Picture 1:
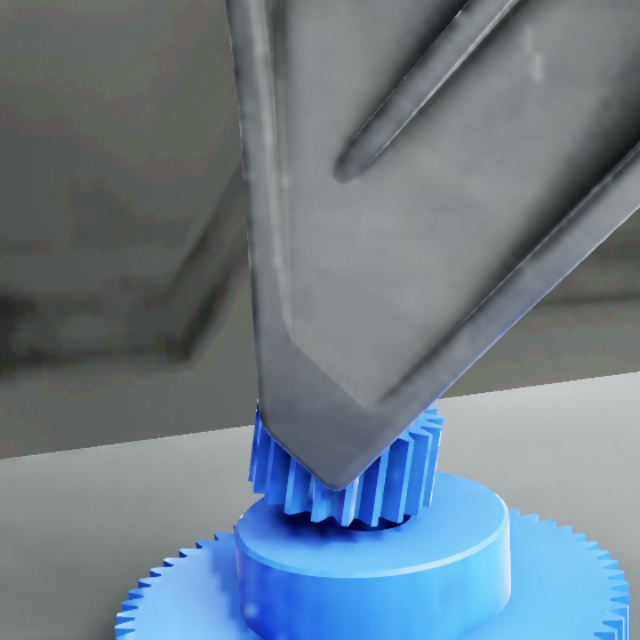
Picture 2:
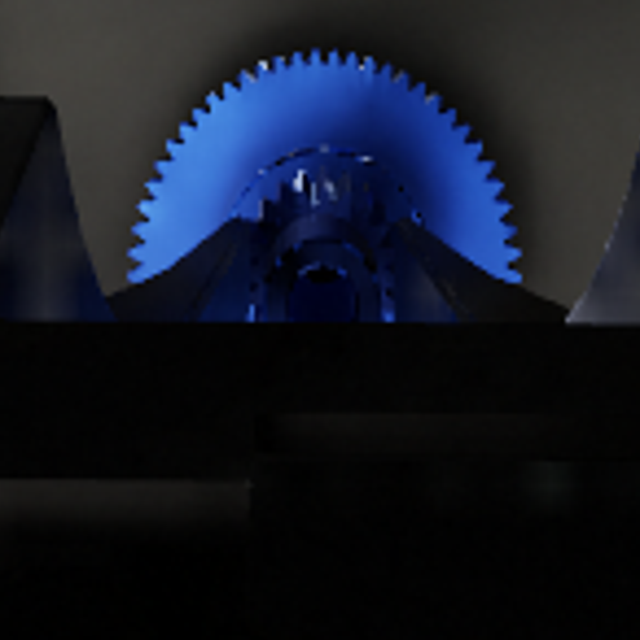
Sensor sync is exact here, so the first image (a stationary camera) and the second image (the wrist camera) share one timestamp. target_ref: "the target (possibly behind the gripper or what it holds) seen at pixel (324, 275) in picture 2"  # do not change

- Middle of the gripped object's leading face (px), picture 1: (341, 487)
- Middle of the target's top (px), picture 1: (372, 515)
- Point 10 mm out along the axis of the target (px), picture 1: (369, 438)
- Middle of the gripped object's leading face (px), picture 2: (320, 251)
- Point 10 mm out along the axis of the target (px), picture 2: (324, 287)
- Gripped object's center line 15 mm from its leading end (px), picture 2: (321, 290)
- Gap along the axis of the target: 0.39 cm
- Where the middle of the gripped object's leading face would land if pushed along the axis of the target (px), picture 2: (320, 247)
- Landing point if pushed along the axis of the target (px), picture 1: (342, 517)
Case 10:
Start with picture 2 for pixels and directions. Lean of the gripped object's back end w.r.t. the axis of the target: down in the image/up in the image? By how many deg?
10.1 deg down
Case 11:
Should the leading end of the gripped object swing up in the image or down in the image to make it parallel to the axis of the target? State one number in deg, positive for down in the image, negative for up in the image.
10.1
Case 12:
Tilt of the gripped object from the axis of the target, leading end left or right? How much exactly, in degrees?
0.7 deg left
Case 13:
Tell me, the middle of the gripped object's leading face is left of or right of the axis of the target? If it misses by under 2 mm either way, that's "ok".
ok
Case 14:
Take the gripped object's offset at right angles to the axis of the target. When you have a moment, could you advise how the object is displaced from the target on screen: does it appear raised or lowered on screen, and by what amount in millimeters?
Raised, 3.6 mm
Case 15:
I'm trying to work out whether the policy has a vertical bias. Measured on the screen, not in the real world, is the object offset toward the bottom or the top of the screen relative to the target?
Top
